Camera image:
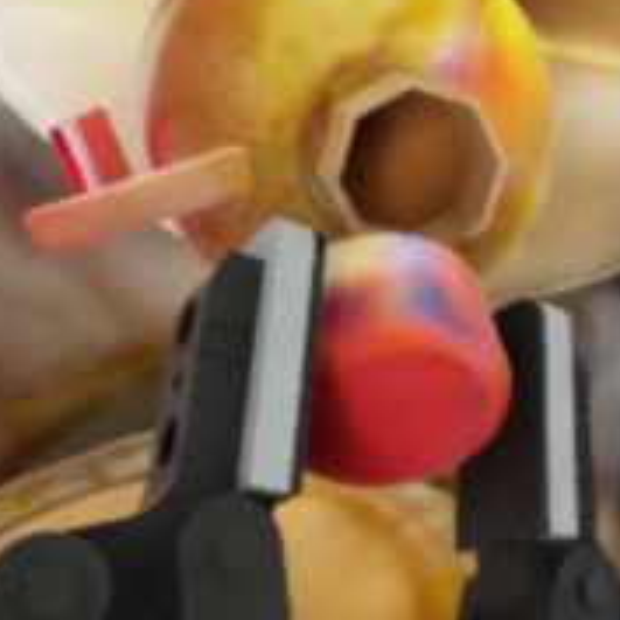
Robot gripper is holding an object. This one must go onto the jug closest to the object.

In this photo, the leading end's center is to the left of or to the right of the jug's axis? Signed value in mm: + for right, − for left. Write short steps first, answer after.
Leading end at [373, 318], jug at [421, 173]
Gap along the axis ≈ 8.8 mm
Pushed straight on, it lands at [364, 304]
Its miss has a component of 60.8 px left
Scale that way ≈ 5.9 px/mm
Offset = 60.8 / 5.9 = 10.3 mm
Answer: -10.3
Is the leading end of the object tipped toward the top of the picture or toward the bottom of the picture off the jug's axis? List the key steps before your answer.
Leading end at [373, 318]
20 mm back along its center line: [395, 410]
If it were straight, that would be at [397, 357]
The difference has a component of 57.4 px toward the bottom of the picture
At about 6.53 px/mm, that's 57.4 / 6.53 = 8.8 mm
Its rear end leans asin(8.8 / 20) = 26° that way, so its leading end points toward the top of the picture
Answer: up
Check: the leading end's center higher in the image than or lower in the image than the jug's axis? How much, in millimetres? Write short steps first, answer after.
Leading end at [373, 318], jug at [421, 173]
Gap along the axis ≈ 8.8 mm
Pushed straight on, it lands at [364, 304]
Its miss has a component of 127.4 px toward the bottom of the picture
Scale that way ≈ 5.89 px/mm
Offset = 127.4 / 5.89 = 21.6 mm
Answer: 21.6 mm lower
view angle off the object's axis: 44°
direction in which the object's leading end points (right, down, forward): [-0.24, -0.69, 0.68]
